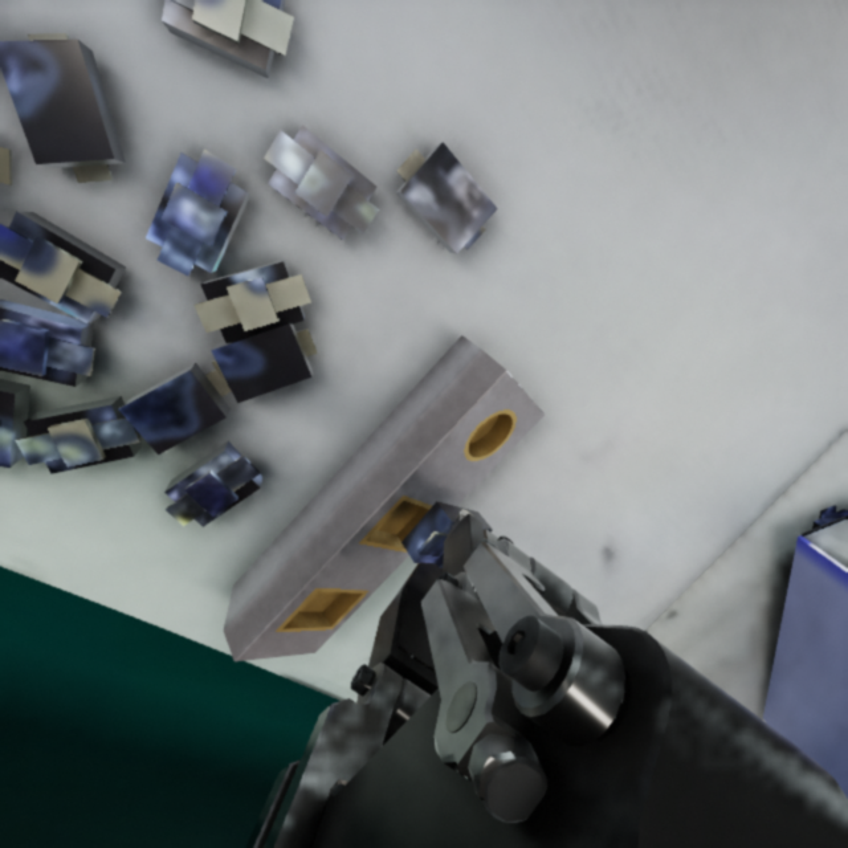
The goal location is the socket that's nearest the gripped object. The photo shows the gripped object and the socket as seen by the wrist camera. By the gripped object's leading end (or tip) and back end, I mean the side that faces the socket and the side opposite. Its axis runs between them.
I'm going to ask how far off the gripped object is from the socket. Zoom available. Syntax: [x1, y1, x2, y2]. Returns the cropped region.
[290, 380, 490, 580]
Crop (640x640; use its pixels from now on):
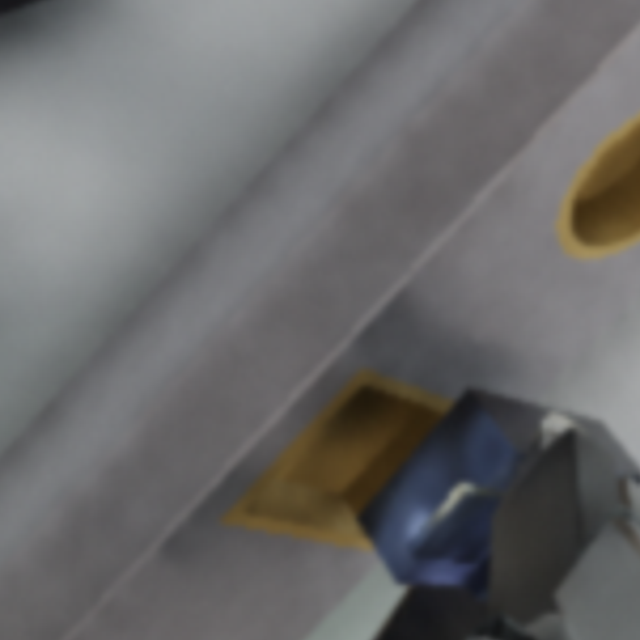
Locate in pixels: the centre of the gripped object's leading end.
[484, 467]
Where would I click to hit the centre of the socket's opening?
[367, 466]
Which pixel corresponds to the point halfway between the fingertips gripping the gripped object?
[516, 486]
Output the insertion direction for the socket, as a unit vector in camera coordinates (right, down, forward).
[-0.55, -0.61, 0.57]
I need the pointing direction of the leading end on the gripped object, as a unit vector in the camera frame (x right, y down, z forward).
[-0.50, -0.60, 0.63]
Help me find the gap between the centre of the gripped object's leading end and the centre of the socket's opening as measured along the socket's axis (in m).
0.0116 m
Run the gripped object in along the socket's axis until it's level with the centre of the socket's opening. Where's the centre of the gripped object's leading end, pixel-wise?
[426, 392]
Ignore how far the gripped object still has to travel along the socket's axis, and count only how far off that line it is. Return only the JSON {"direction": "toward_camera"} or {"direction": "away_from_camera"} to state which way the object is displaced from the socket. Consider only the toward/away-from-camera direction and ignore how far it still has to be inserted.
{"direction": "toward_camera"}
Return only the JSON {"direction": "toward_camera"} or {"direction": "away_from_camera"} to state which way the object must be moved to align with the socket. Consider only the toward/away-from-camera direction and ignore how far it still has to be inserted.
{"direction": "away_from_camera"}
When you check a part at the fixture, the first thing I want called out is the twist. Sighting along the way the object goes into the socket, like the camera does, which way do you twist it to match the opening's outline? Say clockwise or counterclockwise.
clockwise
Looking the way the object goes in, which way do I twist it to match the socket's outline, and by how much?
Clockwise, 7°
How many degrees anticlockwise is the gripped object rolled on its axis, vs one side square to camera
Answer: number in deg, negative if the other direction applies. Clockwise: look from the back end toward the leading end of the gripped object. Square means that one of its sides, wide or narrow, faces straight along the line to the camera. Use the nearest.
24
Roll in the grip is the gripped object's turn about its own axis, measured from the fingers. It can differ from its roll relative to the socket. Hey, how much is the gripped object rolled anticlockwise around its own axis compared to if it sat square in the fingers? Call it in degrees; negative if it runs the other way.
0
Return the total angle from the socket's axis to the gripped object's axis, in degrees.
4 degrees
